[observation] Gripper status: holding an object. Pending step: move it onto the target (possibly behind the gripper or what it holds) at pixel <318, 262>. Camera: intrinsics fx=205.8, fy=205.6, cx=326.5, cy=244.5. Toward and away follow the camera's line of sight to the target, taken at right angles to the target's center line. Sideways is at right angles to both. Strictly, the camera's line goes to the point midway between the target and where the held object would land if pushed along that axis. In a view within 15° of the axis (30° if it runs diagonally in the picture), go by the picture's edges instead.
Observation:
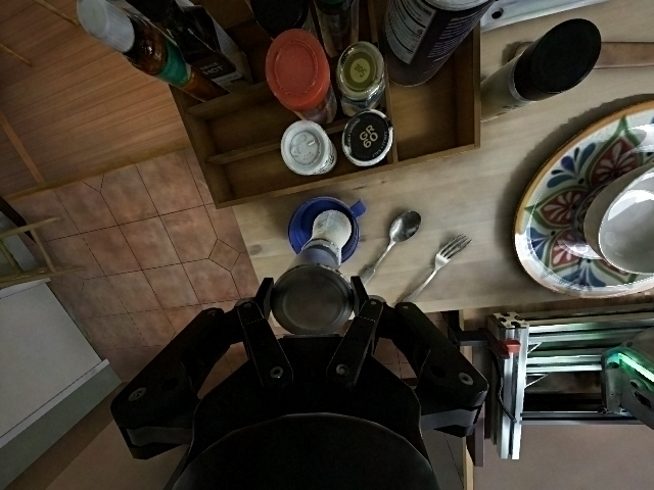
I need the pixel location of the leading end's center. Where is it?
(313,270)

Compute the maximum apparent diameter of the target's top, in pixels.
41

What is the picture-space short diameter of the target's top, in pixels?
36

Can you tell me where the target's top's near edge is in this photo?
(326,244)

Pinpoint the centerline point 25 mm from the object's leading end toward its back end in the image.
(313,281)

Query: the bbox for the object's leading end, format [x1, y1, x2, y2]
[290, 248, 336, 290]

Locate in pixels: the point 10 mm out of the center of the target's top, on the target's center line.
(317,266)

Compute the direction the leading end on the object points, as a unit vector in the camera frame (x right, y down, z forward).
[-0.05, -0.30, 0.95]

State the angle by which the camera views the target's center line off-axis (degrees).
26

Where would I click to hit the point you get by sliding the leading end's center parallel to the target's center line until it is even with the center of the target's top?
(314,266)

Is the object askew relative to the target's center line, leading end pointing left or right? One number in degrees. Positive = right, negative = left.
-9

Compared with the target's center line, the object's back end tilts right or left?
Right

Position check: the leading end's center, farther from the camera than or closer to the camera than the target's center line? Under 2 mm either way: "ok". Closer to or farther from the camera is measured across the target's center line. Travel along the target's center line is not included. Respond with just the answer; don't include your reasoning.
Farther

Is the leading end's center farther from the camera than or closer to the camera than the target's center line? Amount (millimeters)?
6.7 mm farther

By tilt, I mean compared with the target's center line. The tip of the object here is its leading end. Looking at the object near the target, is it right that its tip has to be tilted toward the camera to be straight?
Yes

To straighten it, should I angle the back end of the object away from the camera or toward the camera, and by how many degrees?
Away from the camera, 5 degrees

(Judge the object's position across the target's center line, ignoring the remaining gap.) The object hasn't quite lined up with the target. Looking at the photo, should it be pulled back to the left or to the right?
It should be pulled back to the right.

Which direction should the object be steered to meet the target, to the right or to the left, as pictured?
It should be steered to the right.
